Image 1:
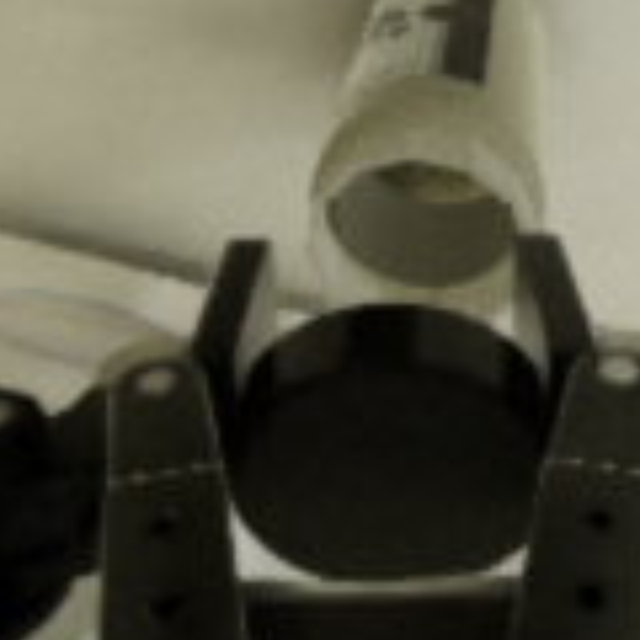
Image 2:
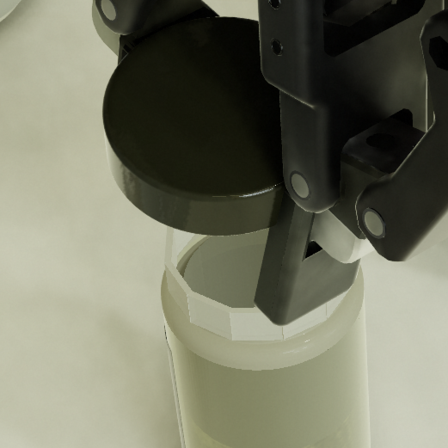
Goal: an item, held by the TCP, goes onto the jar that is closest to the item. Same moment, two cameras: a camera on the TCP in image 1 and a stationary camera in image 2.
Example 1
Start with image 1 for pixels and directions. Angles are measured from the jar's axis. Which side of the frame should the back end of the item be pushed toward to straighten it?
Left

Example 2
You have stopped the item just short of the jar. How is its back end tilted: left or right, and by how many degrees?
Right, 7°

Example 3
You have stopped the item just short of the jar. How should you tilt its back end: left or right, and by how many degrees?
Left, 7°

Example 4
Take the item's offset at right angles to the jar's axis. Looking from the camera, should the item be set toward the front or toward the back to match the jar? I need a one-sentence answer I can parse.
It should be set toward the front.
